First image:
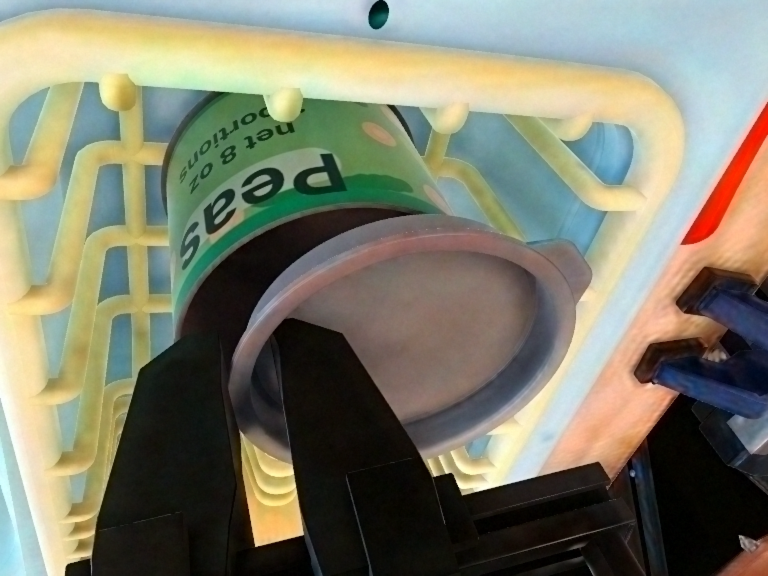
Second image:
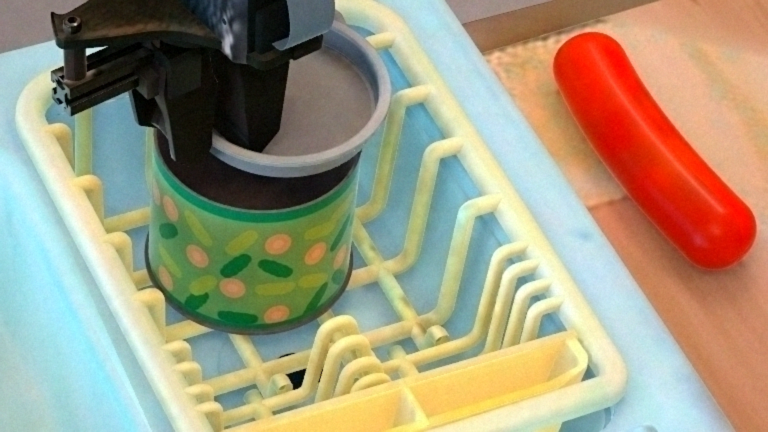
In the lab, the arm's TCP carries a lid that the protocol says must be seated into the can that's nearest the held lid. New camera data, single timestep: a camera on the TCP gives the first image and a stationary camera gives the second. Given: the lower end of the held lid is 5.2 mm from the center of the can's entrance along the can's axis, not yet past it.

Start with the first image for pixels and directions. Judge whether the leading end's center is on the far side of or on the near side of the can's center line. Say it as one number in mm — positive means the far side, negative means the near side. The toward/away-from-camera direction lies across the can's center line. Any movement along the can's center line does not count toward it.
-0.3

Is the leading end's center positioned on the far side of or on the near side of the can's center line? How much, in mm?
near side, 0.3 mm

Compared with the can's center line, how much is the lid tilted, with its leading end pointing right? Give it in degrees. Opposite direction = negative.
+1

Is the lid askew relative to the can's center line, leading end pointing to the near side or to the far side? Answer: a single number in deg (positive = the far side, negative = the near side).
-1

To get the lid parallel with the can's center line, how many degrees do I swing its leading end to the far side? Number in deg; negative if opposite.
+1

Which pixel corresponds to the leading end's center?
(395, 333)

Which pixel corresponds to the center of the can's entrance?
(339, 333)

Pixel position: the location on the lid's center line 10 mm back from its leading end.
(409, 372)

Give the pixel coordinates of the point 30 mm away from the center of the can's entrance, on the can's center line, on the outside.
(378, 459)

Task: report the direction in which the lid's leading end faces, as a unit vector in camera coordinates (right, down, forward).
[-0.25, -0.68, 0.69]

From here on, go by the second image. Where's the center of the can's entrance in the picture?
(258, 136)

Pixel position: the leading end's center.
(281, 107)

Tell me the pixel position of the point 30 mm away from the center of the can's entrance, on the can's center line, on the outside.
(263, 66)

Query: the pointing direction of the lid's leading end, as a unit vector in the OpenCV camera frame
[-0.09, 0.66, 0.74]

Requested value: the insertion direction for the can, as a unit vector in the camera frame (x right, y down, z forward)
[-0.09, 0.68, 0.73]

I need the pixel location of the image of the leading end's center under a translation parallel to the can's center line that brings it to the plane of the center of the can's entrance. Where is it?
(280, 119)

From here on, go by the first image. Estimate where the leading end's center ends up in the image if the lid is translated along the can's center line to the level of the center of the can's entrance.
(388, 315)
